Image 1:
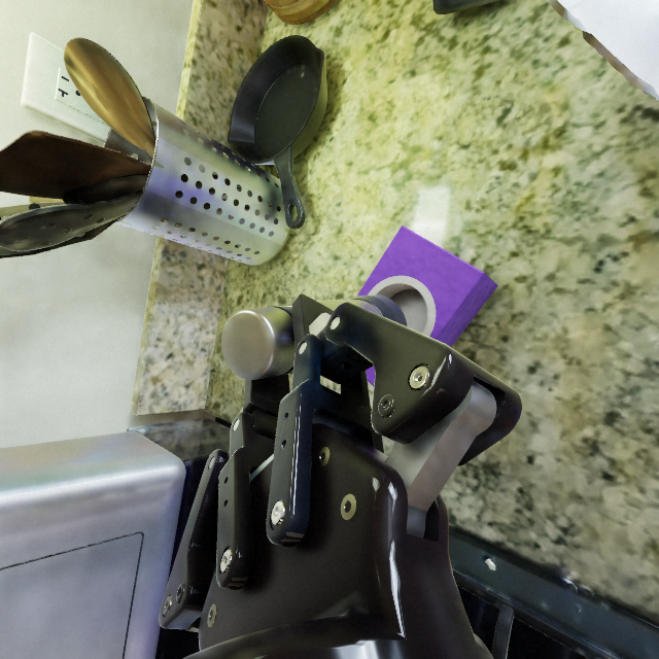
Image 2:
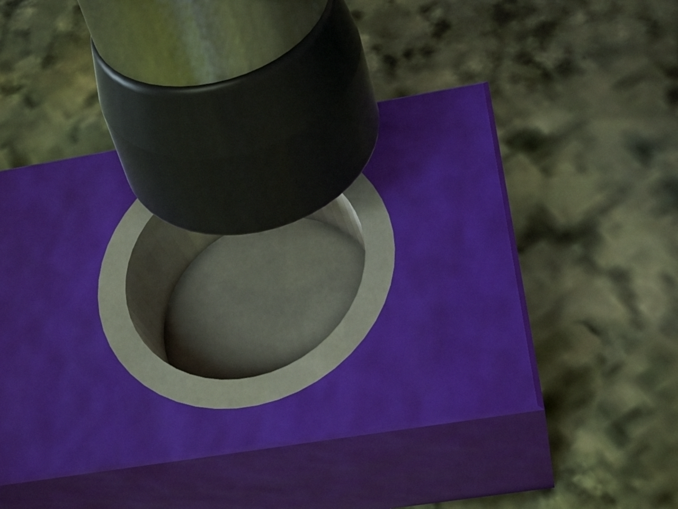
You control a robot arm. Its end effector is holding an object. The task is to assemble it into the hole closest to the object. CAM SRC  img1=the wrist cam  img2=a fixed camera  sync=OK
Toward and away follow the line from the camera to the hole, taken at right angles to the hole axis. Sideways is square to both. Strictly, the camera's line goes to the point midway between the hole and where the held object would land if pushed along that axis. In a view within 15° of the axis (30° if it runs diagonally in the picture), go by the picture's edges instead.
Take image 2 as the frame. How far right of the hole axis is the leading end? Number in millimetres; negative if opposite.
+13.9

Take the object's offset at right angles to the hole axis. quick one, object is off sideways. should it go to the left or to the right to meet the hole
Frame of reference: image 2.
to the left

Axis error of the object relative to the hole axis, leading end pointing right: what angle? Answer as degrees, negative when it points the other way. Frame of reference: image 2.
-6

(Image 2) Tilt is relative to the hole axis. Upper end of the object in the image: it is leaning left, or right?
right

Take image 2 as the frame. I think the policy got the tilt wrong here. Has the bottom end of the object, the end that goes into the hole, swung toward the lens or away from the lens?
toward

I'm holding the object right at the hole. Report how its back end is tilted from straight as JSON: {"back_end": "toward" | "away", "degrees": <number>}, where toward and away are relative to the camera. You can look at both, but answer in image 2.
{"back_end": "away", "degrees": 8}

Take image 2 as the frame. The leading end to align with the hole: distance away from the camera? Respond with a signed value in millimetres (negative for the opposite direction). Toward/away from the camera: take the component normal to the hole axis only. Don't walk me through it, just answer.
-2.9

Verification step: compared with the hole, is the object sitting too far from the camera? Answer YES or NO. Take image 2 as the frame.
YES
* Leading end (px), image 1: (375, 328)
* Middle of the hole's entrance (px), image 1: (395, 315)
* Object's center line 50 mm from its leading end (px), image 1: (344, 332)
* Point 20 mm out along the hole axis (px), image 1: (384, 312)
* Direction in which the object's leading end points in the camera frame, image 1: [0.50, -0.05, 0.86]
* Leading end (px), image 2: (252, 141)
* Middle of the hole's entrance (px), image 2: (243, 264)
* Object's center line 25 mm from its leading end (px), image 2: (222, 44)
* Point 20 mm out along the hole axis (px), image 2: (216, 218)
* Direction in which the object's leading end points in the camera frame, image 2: [0.16, 0.63, 0.76]
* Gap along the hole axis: 33.6 mm
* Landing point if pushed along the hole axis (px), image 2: (292, 226)
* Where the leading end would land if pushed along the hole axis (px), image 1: (394, 332)
